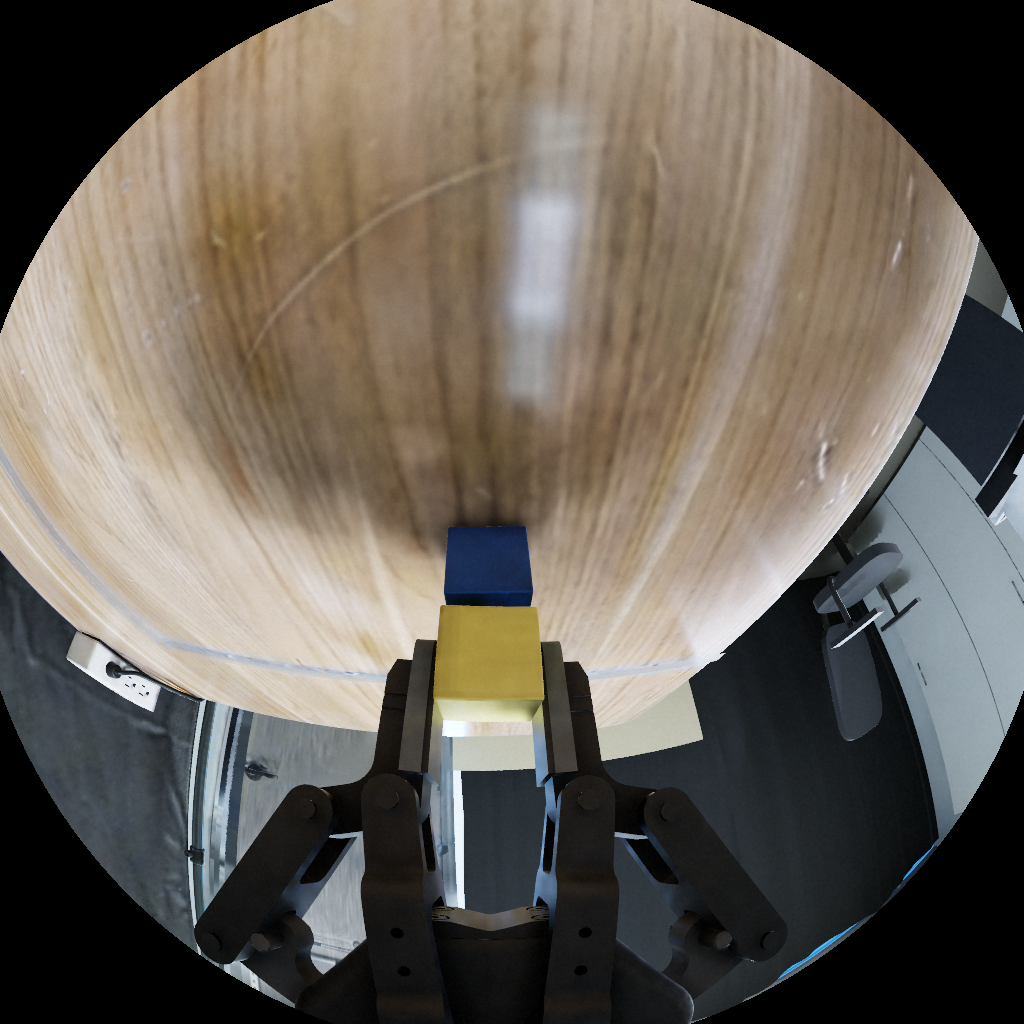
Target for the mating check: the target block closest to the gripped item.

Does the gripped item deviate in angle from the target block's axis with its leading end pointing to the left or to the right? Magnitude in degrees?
right, 2°
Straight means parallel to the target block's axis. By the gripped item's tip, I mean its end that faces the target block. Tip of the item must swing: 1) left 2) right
1
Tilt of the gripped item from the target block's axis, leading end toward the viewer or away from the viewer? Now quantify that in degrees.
toward, 1°
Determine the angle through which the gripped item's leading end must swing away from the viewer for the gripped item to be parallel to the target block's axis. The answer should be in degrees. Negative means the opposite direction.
1
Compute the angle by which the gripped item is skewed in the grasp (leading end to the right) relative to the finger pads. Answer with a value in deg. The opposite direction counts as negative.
0
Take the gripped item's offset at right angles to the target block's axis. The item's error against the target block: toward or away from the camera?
Toward
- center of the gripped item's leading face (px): (488, 626)
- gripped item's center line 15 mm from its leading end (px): (487, 675)
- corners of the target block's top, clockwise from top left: (442, 592), (534, 591), (527, 631), (450, 632)
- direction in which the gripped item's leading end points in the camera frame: [-0.03, -0.72, 0.69]
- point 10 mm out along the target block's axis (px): (489, 644)
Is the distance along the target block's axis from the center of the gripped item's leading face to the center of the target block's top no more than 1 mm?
no
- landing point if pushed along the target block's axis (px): (487, 610)
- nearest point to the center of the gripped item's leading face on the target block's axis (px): (489, 630)
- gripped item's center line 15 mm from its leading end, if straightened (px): (489, 674)
